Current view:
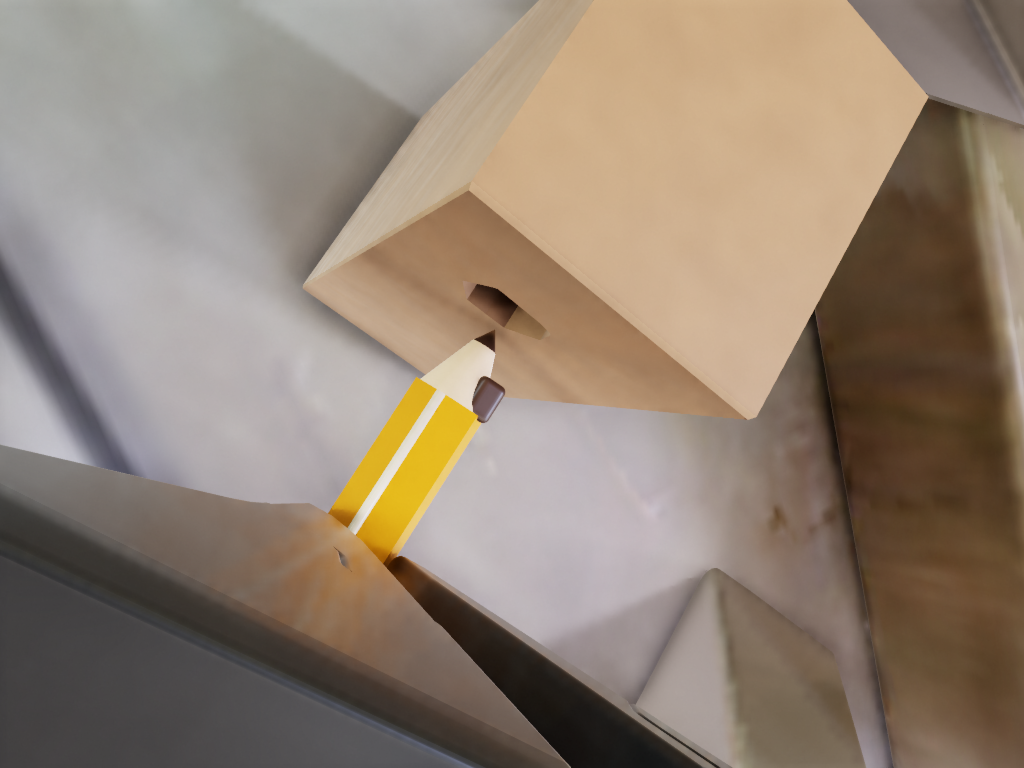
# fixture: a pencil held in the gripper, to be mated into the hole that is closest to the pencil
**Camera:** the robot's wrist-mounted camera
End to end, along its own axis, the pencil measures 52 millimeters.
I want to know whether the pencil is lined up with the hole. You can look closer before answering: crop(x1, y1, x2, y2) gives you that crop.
crop(220, 220, 610, 610)
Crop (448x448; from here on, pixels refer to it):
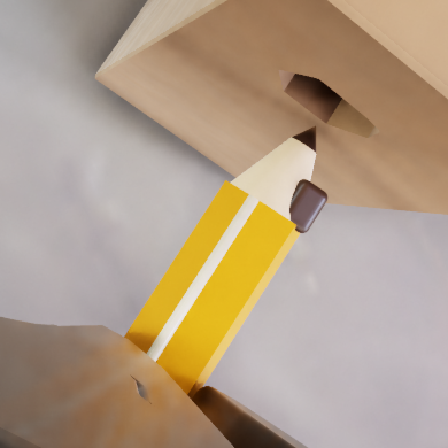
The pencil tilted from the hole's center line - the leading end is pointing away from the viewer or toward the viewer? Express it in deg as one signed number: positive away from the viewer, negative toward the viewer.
-7
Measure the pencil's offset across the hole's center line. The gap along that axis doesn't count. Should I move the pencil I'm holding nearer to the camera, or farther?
I should move it nearer.
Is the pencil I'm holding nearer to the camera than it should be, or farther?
It's farther than it should be.
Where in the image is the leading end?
(316,125)
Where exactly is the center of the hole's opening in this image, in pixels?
(326,104)
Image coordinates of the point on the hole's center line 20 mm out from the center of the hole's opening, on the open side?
(212,282)
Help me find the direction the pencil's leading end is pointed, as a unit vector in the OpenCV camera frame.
[0.53, -0.84, 0.09]
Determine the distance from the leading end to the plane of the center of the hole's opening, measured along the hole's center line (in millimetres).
0 mm
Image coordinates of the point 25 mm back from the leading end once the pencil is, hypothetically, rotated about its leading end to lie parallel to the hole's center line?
(185,330)
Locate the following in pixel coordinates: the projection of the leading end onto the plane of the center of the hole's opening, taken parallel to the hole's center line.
(316,125)
